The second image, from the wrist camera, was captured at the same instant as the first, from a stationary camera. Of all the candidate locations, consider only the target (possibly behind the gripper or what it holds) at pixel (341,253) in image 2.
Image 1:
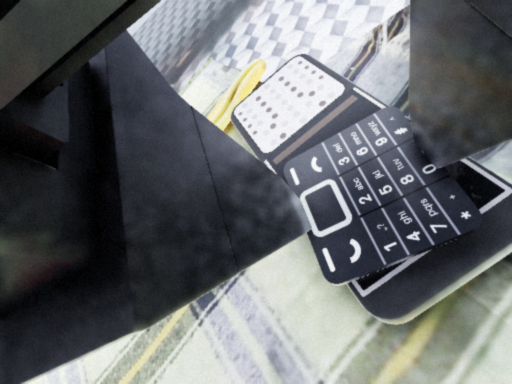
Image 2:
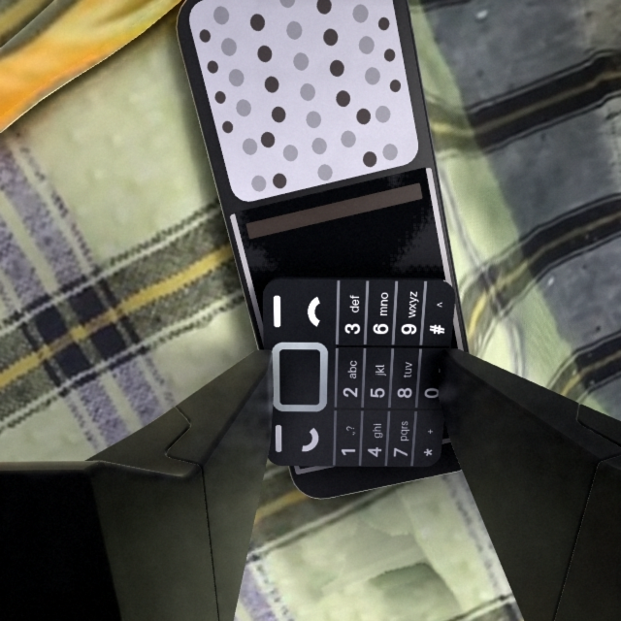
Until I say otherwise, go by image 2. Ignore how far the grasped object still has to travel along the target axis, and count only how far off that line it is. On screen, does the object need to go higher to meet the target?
Yes
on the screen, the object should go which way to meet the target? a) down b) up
b
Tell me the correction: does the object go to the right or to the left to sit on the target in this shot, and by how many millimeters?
To the left, 3.3 millimeters
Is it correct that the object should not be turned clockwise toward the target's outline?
Yes
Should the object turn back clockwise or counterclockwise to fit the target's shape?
counterclockwise
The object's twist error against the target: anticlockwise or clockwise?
The twist error is clockwise.
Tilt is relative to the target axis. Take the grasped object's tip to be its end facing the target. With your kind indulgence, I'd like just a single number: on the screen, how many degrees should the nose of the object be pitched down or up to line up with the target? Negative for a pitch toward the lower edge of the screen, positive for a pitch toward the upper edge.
-5°
